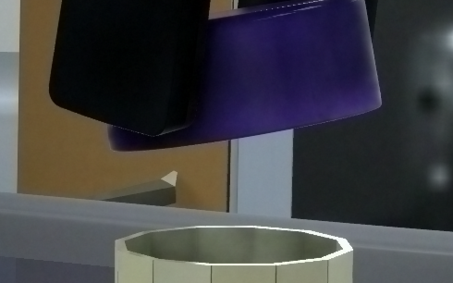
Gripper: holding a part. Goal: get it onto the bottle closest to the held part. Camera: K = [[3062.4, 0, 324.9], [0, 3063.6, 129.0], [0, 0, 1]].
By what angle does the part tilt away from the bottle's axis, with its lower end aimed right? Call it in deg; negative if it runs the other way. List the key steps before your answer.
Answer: Lower end at (247, 128)
10 mm back along its center line: (236, 63)
If it were straight, that would be at (248, 62)
The difference has a component of 12.3 px left
At about 6.66 px/mm, that's 12.3 / 6.66 = 1.8 mm
Its upper end leans asin(1.8 / 10) = 10° that way, so its lower end points right
=> 10
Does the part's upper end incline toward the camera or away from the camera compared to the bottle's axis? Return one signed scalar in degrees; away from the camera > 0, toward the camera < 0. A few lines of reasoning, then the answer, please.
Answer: Lower end at (247, 128)
10 mm back along its center line: (236, 63)
If it were straight, that would be at (248, 62)
The difference has a component of 0.5 px away from the camera
At about 0.74 px/mm, that's 0.5 / 0.74 = 0.7 mm
Its upper end leans asin(0.7 / 10) = 4° that way, so its lower end points toward the camera
=> 4
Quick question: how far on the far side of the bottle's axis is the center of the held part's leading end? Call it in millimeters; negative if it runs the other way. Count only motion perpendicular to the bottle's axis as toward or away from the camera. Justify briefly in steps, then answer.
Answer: Lower end at (247, 128), bottle at (232, 244)
Gap along the axis ≈ 17.7 mm
Pushed straight on, it lands at (245, 245)
Its miss has a component of 0.7 px toward the camera
Scale that way ≈ 1.12 px/mm
Offset = 0.7 / 1.12 = 0.6 mm
=> -0.6
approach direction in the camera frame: [-0.02, 0.99, 0.13]
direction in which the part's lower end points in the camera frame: [0.17, 0.98, 0.06]
